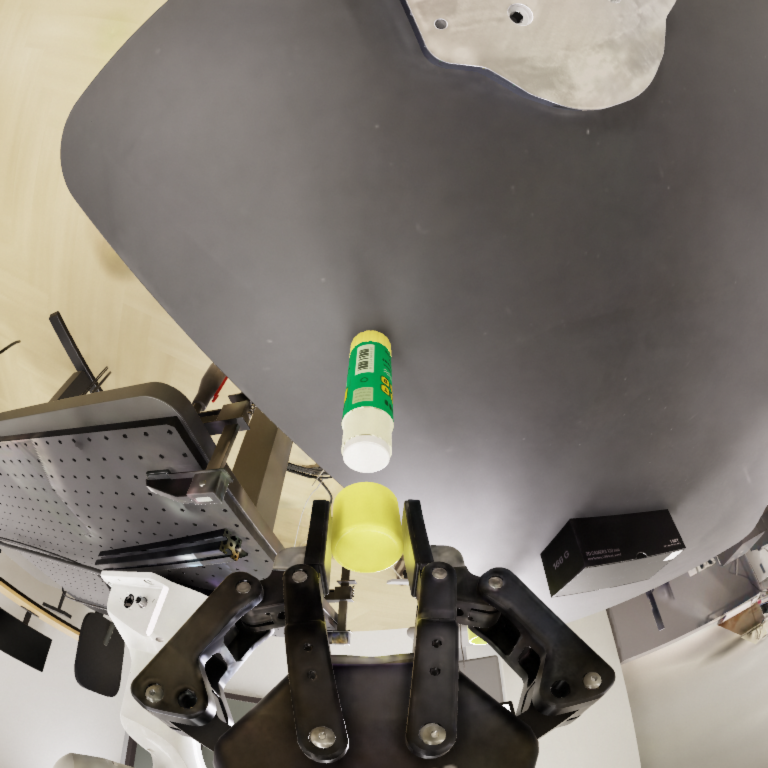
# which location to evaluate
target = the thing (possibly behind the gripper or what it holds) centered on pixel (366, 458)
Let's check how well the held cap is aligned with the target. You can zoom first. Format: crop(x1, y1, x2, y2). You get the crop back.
crop(230, 360, 450, 580)
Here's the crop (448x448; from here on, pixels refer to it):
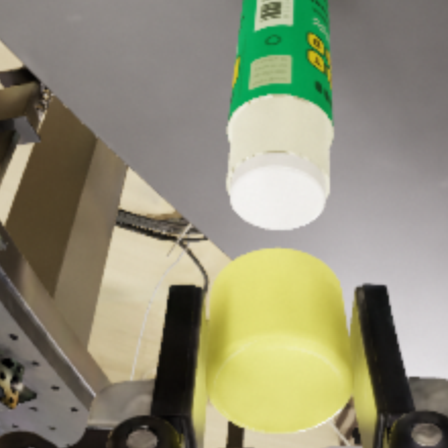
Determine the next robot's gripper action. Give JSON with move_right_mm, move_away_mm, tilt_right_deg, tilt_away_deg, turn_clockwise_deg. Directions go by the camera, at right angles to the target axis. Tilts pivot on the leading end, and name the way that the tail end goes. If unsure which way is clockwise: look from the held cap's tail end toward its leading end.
{"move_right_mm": -0.5, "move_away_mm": -1.5, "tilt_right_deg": -3, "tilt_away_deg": 16, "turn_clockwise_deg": 0}
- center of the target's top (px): (277, 200)
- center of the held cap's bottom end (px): (276, 300)
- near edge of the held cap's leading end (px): (277, 247)
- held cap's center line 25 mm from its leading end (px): (279, 375)
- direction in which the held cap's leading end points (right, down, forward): [-0.06, -0.36, 0.93]
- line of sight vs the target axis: 49 deg
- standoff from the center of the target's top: 29.9 mm
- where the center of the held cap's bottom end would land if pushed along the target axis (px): (279, 204)
